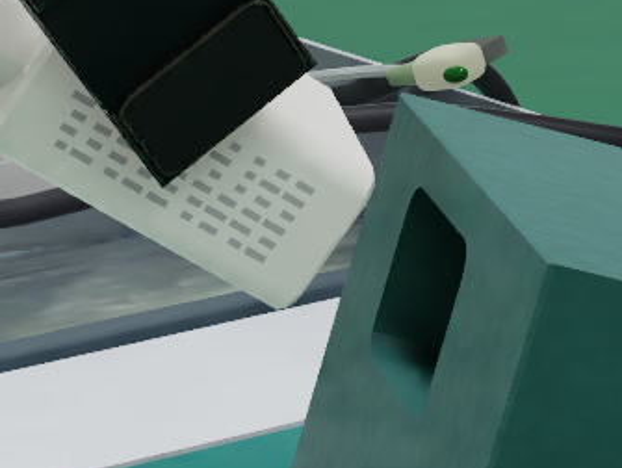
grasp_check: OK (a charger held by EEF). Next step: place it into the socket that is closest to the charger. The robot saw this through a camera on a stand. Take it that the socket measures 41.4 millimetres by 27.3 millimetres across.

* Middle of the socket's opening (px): (416, 300)
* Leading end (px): (309, 199)
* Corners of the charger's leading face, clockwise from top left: (331, 81), (386, 182), (285, 323), (236, 215)
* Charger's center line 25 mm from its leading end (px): (167, 118)
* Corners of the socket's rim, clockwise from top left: (415, 180), (471, 247), (418, 427), (366, 349)
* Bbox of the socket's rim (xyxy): [366, 180, 471, 427]
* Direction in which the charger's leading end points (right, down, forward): [0.78, 0.46, 0.44]
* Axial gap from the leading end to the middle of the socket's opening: 20 mm
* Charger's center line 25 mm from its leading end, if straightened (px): (143, 159)
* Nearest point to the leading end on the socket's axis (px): (288, 269)
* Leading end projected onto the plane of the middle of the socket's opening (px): (438, 231)
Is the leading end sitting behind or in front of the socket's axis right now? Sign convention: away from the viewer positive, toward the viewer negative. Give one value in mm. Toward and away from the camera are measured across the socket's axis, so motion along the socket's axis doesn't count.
-3
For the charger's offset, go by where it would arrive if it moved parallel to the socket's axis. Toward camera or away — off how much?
3 mm toward the camera.
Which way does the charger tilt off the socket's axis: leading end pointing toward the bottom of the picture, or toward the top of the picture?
Down
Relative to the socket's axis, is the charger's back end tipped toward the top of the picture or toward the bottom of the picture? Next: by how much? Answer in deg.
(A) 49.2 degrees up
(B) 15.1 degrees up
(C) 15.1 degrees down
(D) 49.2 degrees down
B
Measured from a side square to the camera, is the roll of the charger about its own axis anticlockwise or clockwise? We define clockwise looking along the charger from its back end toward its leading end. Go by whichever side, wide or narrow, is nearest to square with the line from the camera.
Clockwise
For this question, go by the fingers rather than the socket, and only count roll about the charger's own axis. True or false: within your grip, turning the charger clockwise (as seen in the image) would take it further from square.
True
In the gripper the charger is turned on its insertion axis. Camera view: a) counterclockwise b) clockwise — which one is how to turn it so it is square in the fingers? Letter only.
a
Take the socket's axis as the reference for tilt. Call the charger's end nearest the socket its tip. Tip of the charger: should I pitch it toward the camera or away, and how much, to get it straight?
Toward, 10.1°
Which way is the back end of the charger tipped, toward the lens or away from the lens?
Toward the lens
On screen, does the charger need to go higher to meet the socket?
No
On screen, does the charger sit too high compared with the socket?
Yes
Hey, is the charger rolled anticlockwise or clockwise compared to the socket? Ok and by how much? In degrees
7.9 degrees clockwise
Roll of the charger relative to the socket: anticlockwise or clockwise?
Clockwise
